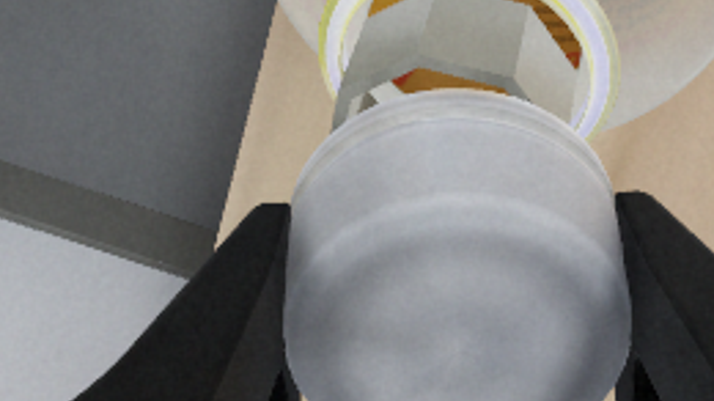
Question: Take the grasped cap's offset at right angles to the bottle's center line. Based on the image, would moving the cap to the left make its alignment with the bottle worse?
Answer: No

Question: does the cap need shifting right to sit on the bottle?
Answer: no

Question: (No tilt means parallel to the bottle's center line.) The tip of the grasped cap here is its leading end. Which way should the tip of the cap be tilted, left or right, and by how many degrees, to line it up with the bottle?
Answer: Right, 9.7 degrees

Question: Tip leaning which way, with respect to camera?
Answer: Away from the camera.
